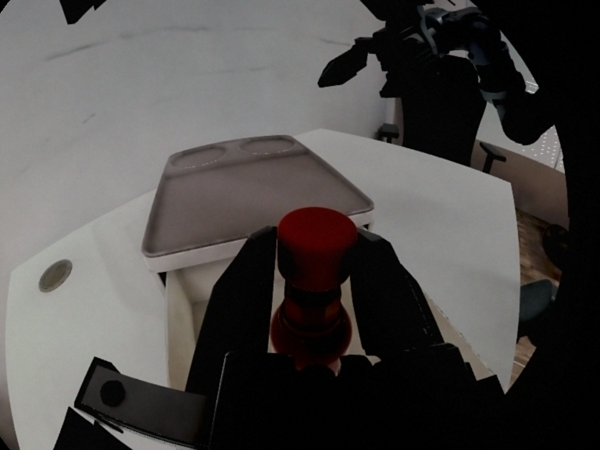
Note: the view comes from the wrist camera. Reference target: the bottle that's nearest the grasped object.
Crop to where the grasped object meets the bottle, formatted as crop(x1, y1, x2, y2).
crop(230, 180, 380, 330)
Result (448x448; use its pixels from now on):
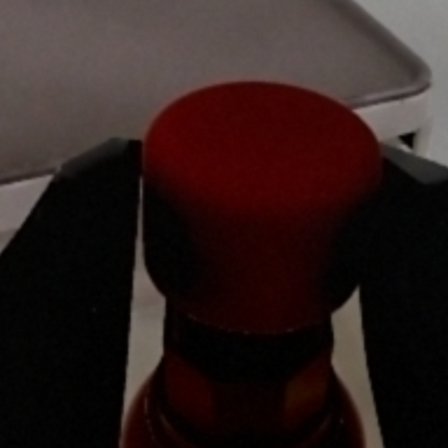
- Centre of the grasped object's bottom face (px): [253, 254]
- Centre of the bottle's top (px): [248, 315]
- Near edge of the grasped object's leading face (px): [250, 335]
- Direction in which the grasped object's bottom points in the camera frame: [-0.04, 0.84, 0.54]
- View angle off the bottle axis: 41.5 deg
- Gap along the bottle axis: 7 mm
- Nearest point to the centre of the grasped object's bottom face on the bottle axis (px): [249, 282]
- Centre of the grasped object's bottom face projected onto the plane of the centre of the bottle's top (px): [251, 287]

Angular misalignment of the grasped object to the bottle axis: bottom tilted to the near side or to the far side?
Near side

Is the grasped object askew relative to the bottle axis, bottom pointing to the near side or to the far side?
Near side

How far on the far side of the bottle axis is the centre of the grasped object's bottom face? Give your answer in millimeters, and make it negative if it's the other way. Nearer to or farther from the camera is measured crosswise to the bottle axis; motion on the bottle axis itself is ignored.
5

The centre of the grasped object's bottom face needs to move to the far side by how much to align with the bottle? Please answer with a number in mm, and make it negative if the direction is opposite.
-5
